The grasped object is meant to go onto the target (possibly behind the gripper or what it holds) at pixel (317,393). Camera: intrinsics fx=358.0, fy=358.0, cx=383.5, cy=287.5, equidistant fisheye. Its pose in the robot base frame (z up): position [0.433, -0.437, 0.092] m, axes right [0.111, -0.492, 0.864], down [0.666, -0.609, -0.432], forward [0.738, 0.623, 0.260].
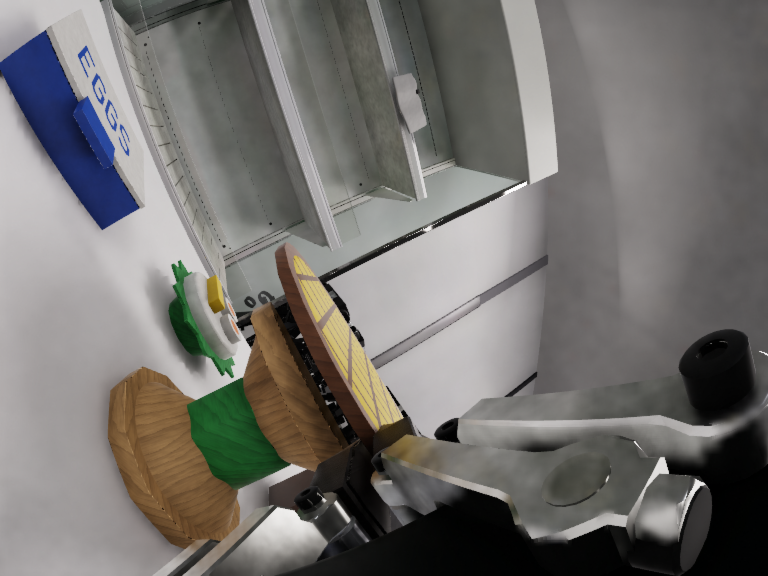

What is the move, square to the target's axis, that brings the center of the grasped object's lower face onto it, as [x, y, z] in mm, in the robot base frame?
[-13.6, -0.9, 0.0]

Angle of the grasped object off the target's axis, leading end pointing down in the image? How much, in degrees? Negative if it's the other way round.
2

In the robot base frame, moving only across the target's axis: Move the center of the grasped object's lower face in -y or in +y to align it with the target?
-y

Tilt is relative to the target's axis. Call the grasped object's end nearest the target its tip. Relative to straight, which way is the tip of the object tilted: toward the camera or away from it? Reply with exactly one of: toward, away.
away

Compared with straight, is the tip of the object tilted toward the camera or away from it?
The tip is tilted 11° away from the camera.

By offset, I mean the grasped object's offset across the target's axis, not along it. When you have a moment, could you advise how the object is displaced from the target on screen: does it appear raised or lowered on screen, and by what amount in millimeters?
Lowered, 5.8 mm

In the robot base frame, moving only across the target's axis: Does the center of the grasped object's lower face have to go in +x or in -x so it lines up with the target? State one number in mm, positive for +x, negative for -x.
-13.6

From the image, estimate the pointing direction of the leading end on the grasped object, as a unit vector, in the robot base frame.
[0.19, 0.07, -0.98]

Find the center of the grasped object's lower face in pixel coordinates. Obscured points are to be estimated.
(361, 383)

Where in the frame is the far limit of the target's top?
(321, 393)

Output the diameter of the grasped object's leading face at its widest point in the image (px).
321

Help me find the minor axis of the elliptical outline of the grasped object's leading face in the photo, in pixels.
43

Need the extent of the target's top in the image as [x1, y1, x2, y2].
[270, 301, 368, 484]

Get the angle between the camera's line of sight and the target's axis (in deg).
88

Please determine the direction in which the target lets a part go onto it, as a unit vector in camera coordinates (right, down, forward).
[-0.86, 0.43, -0.26]

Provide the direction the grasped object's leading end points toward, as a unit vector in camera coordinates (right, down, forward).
[-0.86, 0.50, -0.07]

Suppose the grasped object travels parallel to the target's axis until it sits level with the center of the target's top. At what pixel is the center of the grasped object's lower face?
(324, 403)

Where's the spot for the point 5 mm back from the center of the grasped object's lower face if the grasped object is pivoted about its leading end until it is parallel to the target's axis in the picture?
(370, 379)
